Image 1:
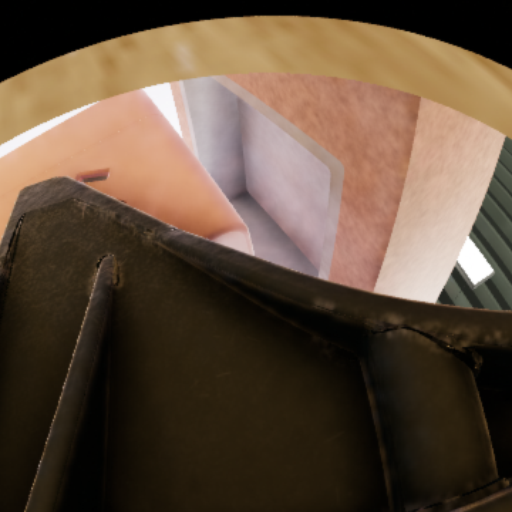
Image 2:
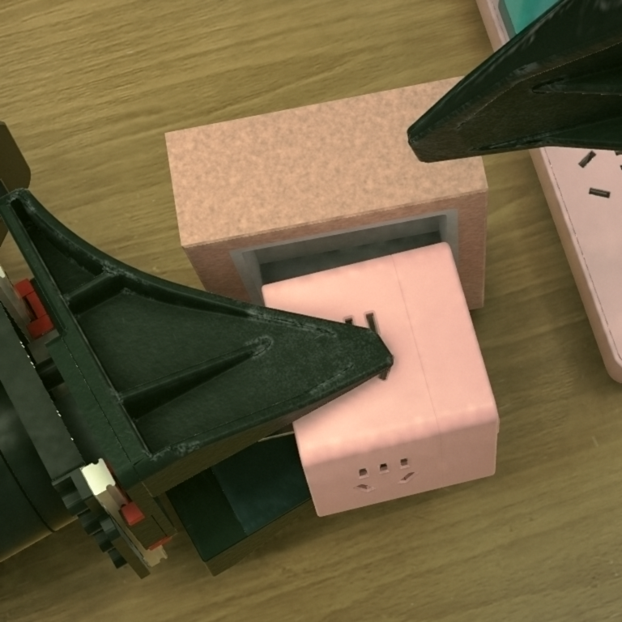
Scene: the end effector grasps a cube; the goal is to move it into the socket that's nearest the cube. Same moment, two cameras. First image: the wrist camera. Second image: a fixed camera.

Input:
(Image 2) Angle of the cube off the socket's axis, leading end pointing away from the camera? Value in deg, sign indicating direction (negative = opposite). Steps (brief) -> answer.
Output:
Leading end at (359, 298)
50 mm back along its center line: (396, 442)
If it were straight, that would be at (387, 450)
The difference has a component of 4.3 px toward the camera
At about 0.65 px/mm, that's 4.3 / 0.65 = 6.6 mm
Its rear end leans asin(6.6 / 50) = 8° that way, so its leading end points away from the camera
So: +8
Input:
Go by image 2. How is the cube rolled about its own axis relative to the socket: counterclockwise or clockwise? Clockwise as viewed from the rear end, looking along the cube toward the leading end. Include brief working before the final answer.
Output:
Across its leading end, its midline runs from (270, 319) to (448, 277)
Matched to the socket, that would run from (270, 320) to (448, 275)
So it's rolled about 2° clockwise
So: clockwise
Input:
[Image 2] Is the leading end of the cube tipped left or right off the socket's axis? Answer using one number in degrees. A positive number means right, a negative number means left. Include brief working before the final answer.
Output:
Leading end at (359, 298)
50 mm back along its center line: (396, 442)
If it were straight, that would be at (387, 450)
The difference has a component of 11.0 px right
At about 3.26 px/mm, that's 11.0 / 3.26 = 3.4 mm
Its rear end leans asin(3.4 / 50) = 4° that way, so its leading end points left
So: -4
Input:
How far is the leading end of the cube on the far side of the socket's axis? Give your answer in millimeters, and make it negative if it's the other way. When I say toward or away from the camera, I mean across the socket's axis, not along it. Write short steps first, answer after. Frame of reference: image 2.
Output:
Image 2: leading end at (359, 298), socket at (351, 265)
Image 1: leading end at (212, 212), socket at (248, 196)
Let g be the gap along the axis, d the offset away from image 2's camera, and s the offset to the right in image 2
s ≈ 0.8 mm
In image 2 it looks 10.7 mm out along the axis: 0.95 g + 0.31 d = 10.7
In image 1 it looks -0.6 mm across the axis (down is positive): -0.65 d - 0.76 s = -0.6
Solving: g = 11.3 mm, d = 0.0 mm
So: 0.0
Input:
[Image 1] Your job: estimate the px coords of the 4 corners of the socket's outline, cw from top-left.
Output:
(176, 53), (331, 169), (306, 339), (208, 209)
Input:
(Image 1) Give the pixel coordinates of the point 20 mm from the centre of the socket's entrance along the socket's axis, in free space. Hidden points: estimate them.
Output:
(185, 228)
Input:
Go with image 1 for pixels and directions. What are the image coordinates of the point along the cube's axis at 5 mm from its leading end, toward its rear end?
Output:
(196, 221)
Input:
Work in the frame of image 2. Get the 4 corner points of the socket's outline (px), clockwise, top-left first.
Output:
(241, 252), (446, 213), (448, 277), (266, 311)
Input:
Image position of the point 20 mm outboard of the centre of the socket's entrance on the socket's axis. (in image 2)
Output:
(361, 324)
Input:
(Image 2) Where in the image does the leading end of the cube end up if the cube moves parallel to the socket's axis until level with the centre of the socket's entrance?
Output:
(353, 265)
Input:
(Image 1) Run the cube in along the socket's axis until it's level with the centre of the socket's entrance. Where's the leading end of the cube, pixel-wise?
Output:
(247, 195)
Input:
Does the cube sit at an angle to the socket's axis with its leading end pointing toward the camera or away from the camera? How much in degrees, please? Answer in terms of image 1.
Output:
8 degrees toward
